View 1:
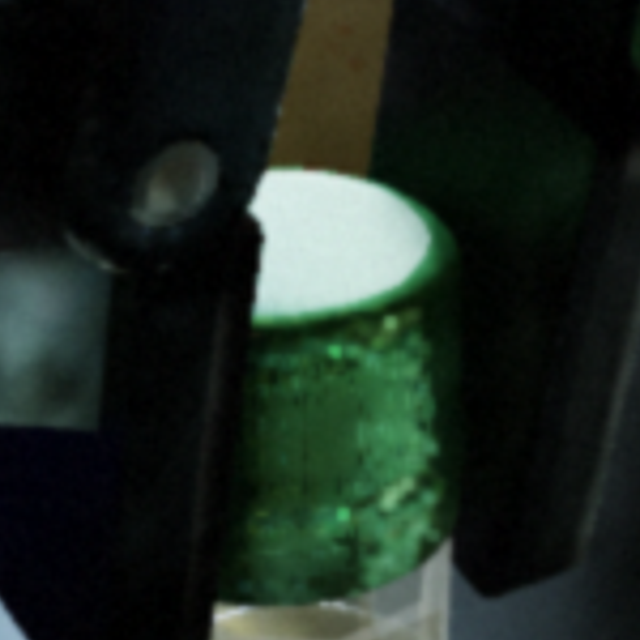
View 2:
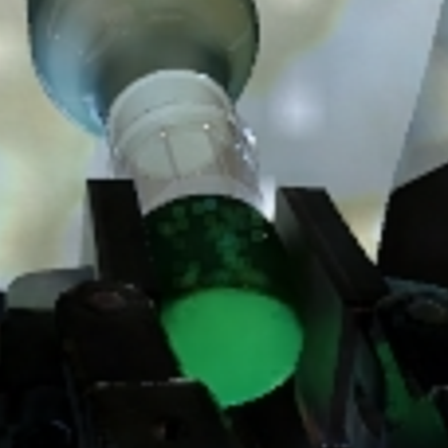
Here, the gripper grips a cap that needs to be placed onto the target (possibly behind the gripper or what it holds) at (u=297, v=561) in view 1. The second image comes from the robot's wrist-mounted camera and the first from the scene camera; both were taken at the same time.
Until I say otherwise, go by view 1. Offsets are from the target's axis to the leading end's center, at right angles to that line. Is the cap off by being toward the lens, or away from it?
Away from the lens, 3.8 mm.

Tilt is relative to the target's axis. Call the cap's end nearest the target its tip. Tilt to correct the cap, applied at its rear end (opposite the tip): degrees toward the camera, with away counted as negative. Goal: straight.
2°

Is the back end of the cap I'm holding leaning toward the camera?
No.

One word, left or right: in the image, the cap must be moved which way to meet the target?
right

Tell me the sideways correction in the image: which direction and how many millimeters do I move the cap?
Right, 1.6 mm
